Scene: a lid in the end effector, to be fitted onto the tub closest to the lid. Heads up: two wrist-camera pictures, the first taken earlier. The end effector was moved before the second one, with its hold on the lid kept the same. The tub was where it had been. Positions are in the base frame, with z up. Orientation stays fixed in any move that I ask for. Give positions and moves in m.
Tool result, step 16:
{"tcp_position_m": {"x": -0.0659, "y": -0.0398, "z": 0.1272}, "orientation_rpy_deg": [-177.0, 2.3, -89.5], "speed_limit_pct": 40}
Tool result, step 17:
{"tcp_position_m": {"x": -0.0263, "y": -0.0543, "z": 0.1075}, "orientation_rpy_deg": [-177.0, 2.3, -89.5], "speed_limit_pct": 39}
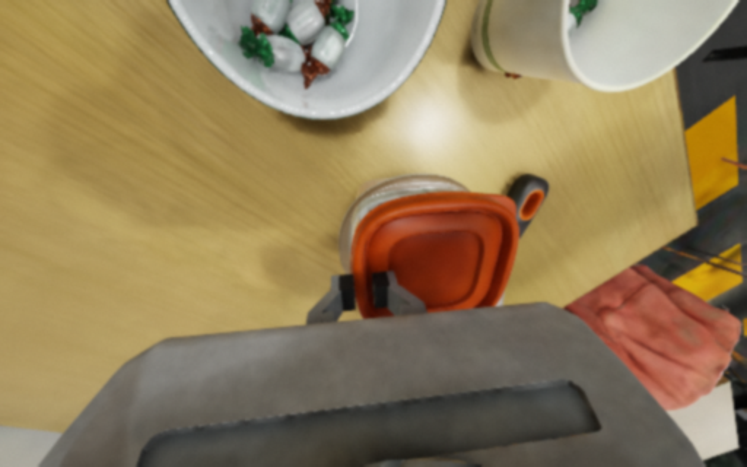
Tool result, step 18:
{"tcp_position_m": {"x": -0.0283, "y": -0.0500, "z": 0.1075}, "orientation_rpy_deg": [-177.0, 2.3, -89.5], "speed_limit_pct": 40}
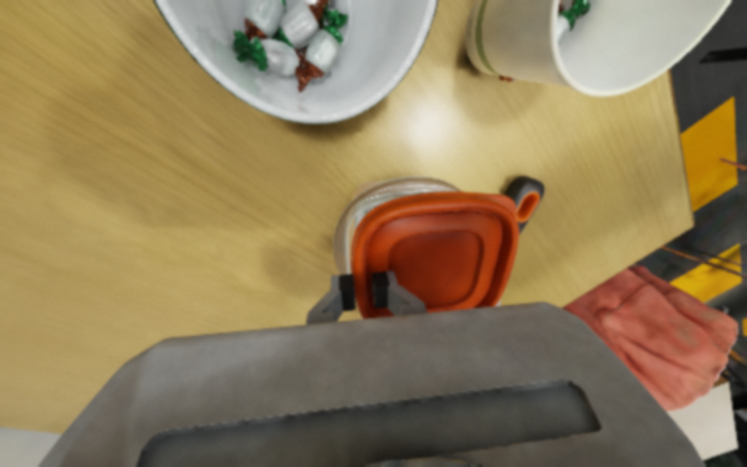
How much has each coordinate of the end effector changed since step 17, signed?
{"x": -0.0020, "y": 0.0043, "z": 0.0000}
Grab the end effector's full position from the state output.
{"x": -0.0283, "y": -0.0500, "z": 0.1075}
